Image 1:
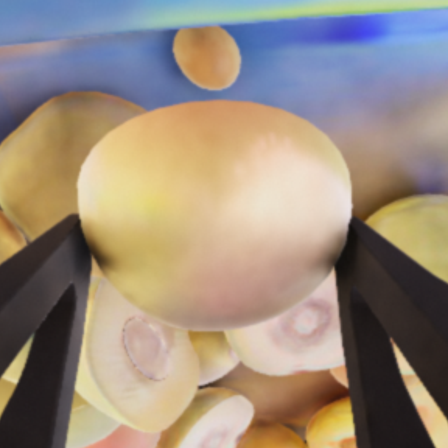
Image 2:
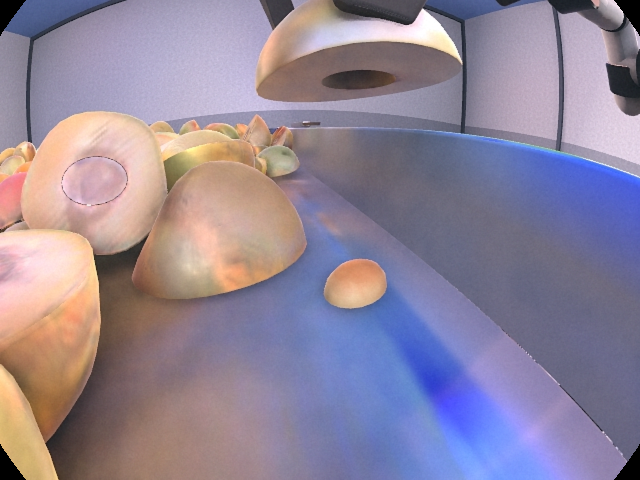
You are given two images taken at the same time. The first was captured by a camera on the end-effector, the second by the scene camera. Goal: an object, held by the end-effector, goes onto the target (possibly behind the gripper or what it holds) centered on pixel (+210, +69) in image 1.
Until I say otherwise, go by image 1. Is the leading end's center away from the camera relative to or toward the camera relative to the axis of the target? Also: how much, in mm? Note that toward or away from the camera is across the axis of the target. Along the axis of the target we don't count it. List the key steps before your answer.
Image 1: leading end at (216, 202), target at (210, 69)
Image 2: leading end at (359, 80), target at (358, 264)
Let g be the gap along the axis, d the offset away from image 1's camera, and s the offset to the right in image 1
s ≈ -5.2 mm
In image 1 it looks 26.6 mm out along the axis: 0.52 g + 0.86 d + 0.03 s = 26.6
In image 2 it looks 48.8 mm out along the axis: 0.87 g - 0.26 d - 0.41 s = 48.8
Solving: g = 53.3 mm, d = -1.1 mm
=> 1.1 mm toward
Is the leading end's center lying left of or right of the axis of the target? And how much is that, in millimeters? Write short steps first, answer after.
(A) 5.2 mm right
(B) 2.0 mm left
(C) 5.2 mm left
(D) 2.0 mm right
Leading end at (216, 202), target at (210, 69)
Gap along the axis ≈ 53.3 mm
Pushed straight on, it lands at (191, 70)
Its miss has a component of 18.7 px left
Scale that way ≈ 3.57 px/mm
Offset = 18.7 / 3.57 = 5.2 mm
=> C
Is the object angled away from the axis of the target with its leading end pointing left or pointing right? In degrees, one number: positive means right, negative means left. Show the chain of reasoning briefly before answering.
Leading end at (216, 202)
20 mm back along its center line: (216, 287)
If it were straight, that would be at (230, 278)
The difference has a component of 15.8 px left
At about 5.57 px/mm, that's 15.8 / 5.57 = 2.8 mm
Its back end leans asin(2.8 / 20) = 8° that way, so its leading end points right
=> 8
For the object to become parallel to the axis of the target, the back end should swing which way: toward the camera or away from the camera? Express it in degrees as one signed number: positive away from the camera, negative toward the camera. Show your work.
If it were straight, the object would be seen about 44° from end-on
It's seen about 51° from end-on
Its back end leans 51 - 44 = 7° away from the camera, so its leading end points toward the camera
=> -7
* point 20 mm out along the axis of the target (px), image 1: (220, 109)
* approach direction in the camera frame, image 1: [-0.12, -0.53, 0.84]
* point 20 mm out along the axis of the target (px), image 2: (363, 200)
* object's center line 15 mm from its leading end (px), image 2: (350, 33)
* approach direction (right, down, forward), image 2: [0.00, 0.91, 0.41]
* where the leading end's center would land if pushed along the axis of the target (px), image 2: (353, 256)
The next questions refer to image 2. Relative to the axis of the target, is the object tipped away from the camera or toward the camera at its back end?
away
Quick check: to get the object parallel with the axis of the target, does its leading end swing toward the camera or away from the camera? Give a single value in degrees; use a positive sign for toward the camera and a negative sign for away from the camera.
-4
